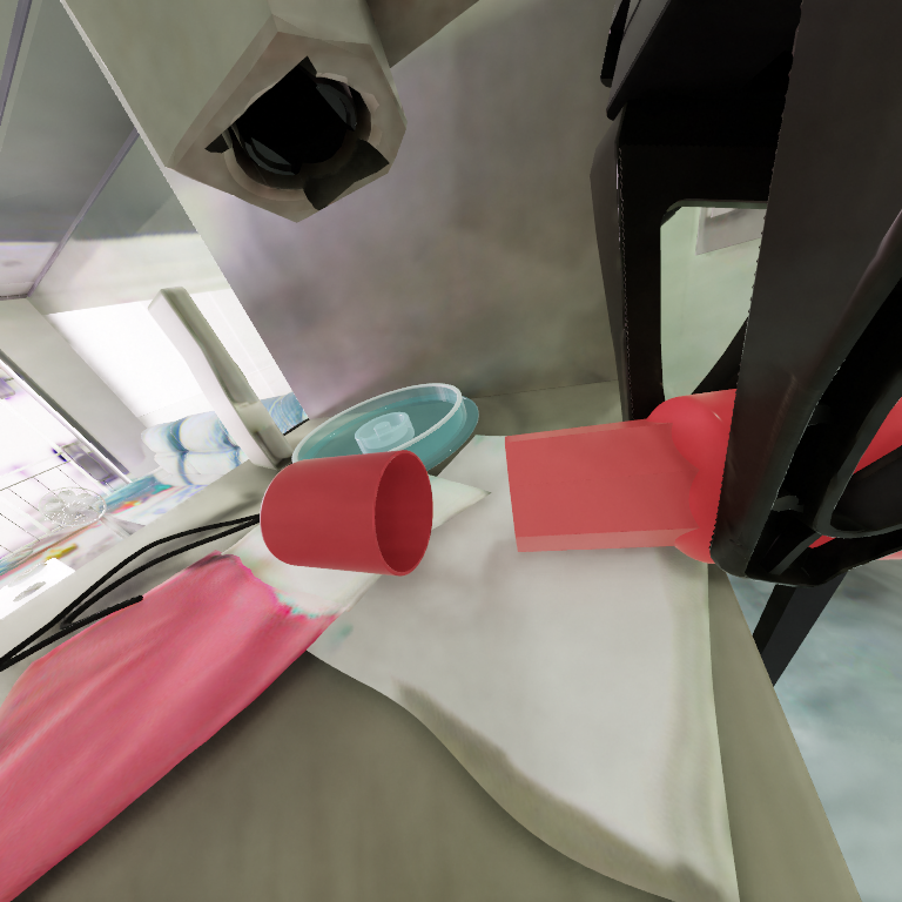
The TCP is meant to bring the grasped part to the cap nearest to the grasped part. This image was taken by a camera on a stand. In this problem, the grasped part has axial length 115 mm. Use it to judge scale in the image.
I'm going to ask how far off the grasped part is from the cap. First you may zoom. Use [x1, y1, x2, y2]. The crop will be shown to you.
[270, 220, 830, 780]
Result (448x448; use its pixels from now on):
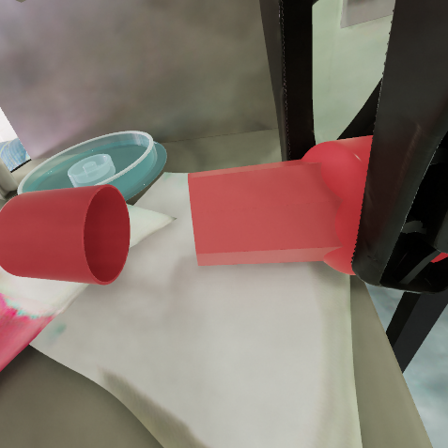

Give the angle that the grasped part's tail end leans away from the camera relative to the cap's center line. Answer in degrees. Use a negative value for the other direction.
+7

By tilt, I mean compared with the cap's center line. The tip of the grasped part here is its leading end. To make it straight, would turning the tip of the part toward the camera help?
No

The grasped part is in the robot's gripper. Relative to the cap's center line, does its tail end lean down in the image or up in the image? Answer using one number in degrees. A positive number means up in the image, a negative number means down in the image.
+4

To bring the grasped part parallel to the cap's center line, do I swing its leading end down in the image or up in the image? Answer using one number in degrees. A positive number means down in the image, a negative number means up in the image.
-4

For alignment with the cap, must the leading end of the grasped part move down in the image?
yes
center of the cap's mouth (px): [111, 232]
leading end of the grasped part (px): [192, 217]
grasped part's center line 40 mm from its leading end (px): [340, 205]
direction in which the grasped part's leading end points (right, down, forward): [-0.97, 0.11, 0.21]
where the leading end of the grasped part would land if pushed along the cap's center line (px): [111, 219]
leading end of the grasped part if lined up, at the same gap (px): [193, 232]
